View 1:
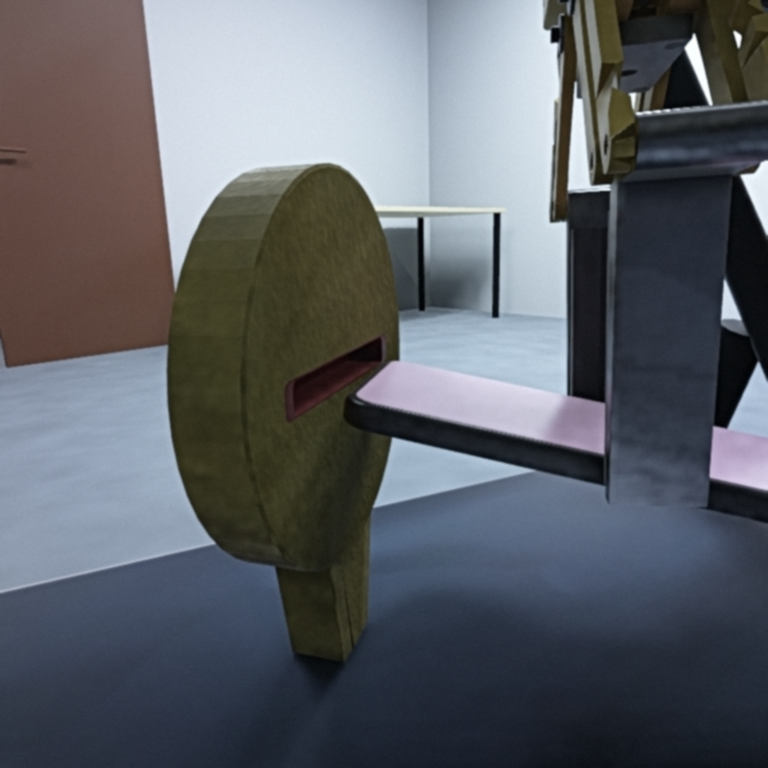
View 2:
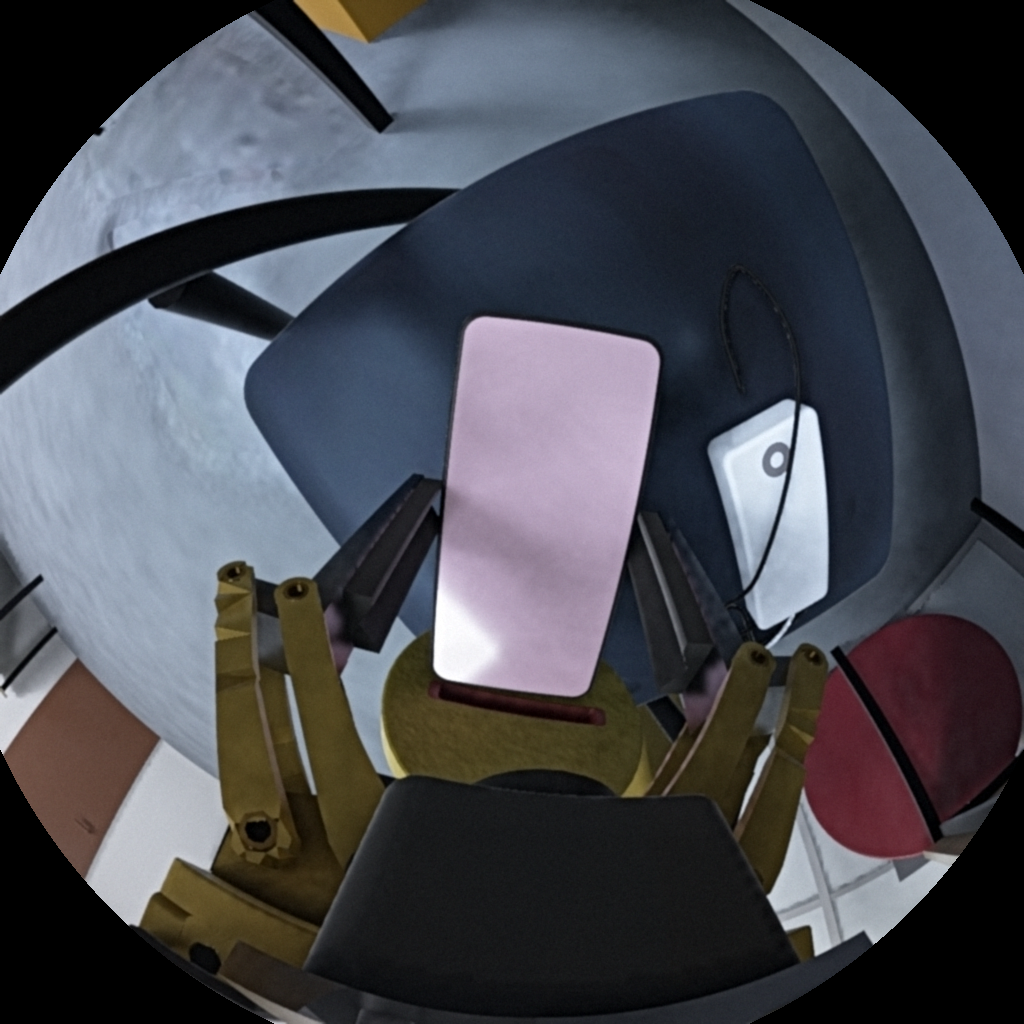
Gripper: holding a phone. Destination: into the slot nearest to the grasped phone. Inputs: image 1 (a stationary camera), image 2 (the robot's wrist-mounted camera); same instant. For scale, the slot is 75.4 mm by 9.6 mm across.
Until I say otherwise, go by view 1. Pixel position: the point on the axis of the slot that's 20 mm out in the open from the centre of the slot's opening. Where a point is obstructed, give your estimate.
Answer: (406, 372)
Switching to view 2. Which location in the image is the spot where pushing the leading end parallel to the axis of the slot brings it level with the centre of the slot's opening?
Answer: (507, 692)
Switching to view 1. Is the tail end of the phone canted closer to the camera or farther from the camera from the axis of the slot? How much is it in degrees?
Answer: Farther, 9°
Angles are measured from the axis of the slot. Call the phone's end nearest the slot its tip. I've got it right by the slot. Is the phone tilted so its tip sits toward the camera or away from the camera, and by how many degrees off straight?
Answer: Tip toward the camera, 9°
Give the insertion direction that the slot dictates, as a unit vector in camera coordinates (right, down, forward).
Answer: [-0.95, -0.04, 0.30]
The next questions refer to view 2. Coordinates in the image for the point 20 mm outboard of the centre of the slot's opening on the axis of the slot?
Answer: (532, 681)
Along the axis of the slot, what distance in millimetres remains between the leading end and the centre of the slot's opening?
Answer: 4.1 mm
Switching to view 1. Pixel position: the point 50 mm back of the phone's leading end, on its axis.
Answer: (517, 418)
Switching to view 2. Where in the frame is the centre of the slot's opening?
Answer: (520, 706)
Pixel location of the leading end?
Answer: (509, 687)
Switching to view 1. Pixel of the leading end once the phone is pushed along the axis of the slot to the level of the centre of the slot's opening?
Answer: (353, 385)
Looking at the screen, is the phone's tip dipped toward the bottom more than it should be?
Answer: No
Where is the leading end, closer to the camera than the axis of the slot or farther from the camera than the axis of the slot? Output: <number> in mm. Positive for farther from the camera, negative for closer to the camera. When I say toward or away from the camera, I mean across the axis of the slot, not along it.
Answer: +7.7
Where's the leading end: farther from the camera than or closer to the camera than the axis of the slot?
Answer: Farther
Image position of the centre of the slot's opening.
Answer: (345, 369)
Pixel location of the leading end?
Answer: (365, 385)
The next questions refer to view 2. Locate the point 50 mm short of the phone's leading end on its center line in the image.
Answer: (525, 594)
